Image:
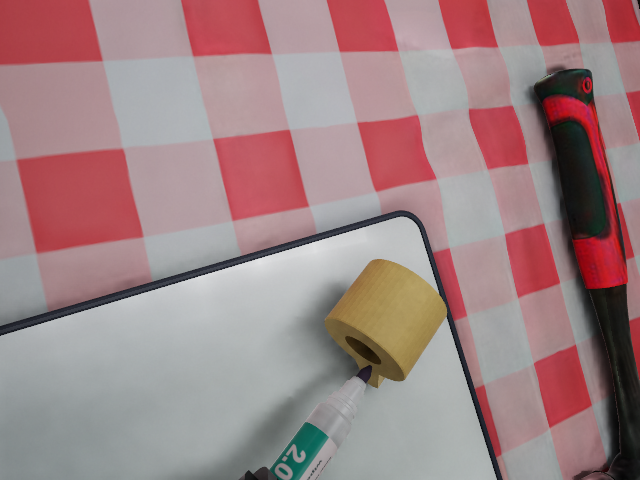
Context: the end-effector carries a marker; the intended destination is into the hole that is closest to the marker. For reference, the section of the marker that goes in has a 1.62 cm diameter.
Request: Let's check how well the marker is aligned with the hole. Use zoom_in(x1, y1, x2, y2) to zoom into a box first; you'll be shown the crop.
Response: zoom_in(230, 250, 460, 480)
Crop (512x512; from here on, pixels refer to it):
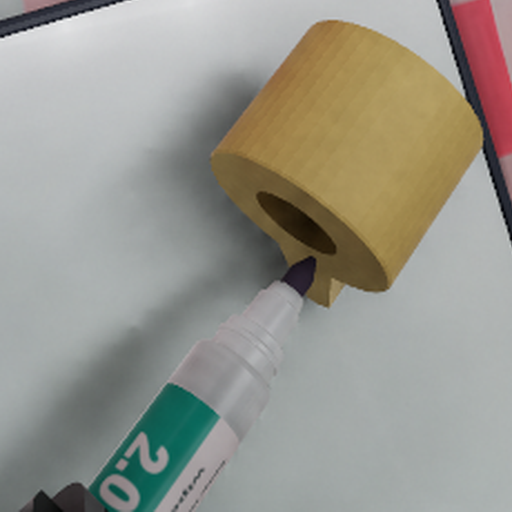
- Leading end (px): (313, 258)
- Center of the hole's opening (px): (296, 223)
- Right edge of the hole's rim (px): (336, 253)
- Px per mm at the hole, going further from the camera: 1.4
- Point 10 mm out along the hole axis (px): (265, 266)
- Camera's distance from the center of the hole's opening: 20.9 cm
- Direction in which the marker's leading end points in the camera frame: [0.59, -0.62, 0.51]
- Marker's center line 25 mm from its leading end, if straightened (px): (236, 368)
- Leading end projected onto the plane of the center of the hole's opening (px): (320, 248)
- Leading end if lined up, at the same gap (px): (288, 233)
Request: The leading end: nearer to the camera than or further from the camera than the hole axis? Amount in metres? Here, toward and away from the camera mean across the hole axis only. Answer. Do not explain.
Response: 0.003 m further
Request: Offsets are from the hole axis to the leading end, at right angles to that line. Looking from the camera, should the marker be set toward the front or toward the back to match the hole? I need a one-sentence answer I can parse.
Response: It should be set toward the front.
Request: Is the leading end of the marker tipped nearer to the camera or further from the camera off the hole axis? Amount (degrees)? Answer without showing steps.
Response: 9° further
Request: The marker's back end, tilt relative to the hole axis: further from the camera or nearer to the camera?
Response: Nearer
